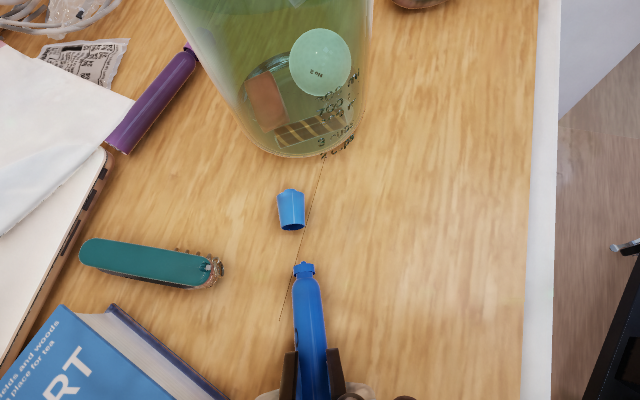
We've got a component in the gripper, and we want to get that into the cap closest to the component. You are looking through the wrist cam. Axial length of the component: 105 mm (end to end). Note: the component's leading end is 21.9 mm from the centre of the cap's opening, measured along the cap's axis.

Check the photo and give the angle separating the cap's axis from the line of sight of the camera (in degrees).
73°
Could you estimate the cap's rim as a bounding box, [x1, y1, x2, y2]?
[282, 223, 304, 230]
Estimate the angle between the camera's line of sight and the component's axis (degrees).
73°
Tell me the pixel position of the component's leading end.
[303, 261]
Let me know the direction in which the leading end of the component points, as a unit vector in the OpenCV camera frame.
[-0.12, -0.88, 0.46]
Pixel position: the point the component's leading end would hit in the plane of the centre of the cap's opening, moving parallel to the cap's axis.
[299, 226]
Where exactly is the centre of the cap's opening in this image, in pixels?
[293, 227]
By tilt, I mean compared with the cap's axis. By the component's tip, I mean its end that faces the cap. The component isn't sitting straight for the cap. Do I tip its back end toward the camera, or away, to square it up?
Away
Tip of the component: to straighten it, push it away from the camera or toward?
Toward
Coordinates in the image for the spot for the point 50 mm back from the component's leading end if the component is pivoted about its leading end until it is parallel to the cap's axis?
[311, 350]
